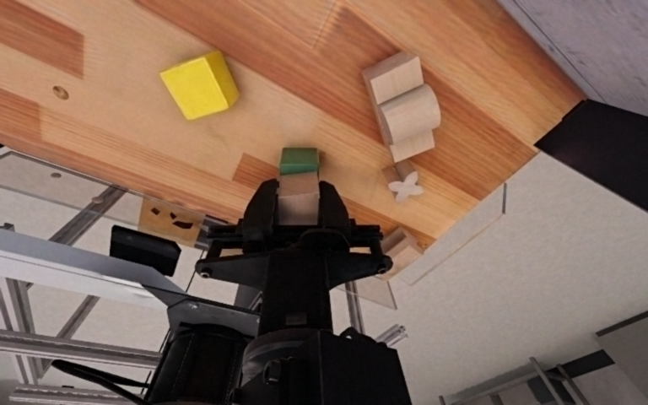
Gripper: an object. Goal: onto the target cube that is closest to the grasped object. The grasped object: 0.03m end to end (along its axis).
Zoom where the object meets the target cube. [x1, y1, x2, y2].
[260, 150, 360, 250]
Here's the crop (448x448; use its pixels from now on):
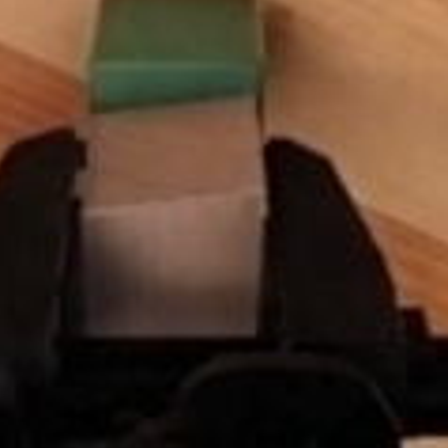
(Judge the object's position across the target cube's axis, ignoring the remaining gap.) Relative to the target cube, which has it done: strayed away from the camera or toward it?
away
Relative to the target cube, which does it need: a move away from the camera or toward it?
toward
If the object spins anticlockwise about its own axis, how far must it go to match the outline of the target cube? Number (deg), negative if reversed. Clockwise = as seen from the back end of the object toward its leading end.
-7
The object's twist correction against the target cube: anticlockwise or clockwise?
The twist correction is clockwise.
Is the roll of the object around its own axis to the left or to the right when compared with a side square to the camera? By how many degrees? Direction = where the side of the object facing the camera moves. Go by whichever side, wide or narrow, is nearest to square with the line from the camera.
9° left
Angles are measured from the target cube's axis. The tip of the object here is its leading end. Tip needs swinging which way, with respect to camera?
Toward the camera.
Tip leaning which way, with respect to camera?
Away from the camera.
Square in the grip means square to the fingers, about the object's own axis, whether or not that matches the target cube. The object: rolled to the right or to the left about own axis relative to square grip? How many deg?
9° left
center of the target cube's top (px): (177, 139)
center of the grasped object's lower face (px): (176, 179)
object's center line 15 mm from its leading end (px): (176, 229)
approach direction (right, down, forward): [-0.06, -0.61, 0.79]
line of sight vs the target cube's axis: 32°
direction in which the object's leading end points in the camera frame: [-0.08, -0.57, 0.82]
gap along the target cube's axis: 3 mm
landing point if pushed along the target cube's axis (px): (177, 170)
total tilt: 3°
